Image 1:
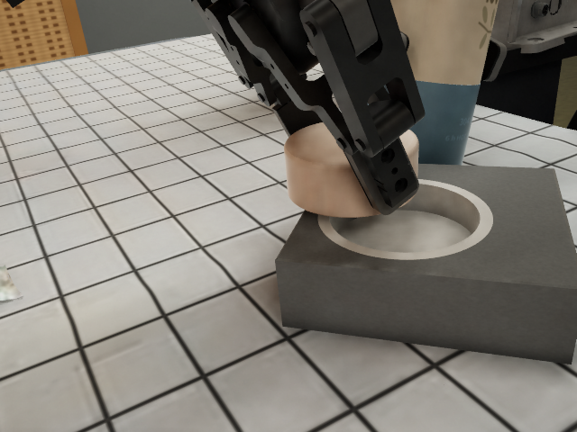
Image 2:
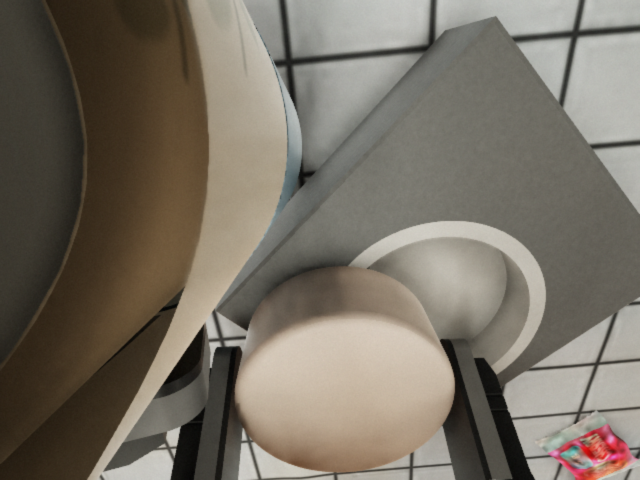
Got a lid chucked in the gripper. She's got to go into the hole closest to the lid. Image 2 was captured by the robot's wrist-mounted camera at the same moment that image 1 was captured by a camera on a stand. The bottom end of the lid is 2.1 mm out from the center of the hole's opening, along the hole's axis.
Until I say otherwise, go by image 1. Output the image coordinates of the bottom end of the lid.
(351, 187)

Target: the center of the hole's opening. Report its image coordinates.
(402, 213)

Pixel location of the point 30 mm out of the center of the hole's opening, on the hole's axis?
(403, 152)

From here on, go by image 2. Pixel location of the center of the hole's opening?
(432, 322)

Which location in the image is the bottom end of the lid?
(338, 344)

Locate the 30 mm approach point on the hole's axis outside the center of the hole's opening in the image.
(468, 394)

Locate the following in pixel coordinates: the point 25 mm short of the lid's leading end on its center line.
(345, 405)

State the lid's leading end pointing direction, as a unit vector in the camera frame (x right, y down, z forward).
[-0.03, -0.43, 0.90]

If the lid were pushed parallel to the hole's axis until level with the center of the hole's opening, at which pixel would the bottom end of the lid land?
(338, 339)

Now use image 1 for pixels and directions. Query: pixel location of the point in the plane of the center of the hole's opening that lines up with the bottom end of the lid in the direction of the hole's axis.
(351, 191)

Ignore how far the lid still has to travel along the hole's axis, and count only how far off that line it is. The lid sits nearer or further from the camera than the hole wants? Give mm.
Further, 24.1 mm.

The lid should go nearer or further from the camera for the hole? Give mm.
Nearer, 24.1 mm.

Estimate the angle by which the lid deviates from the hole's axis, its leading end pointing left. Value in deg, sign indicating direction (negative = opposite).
1
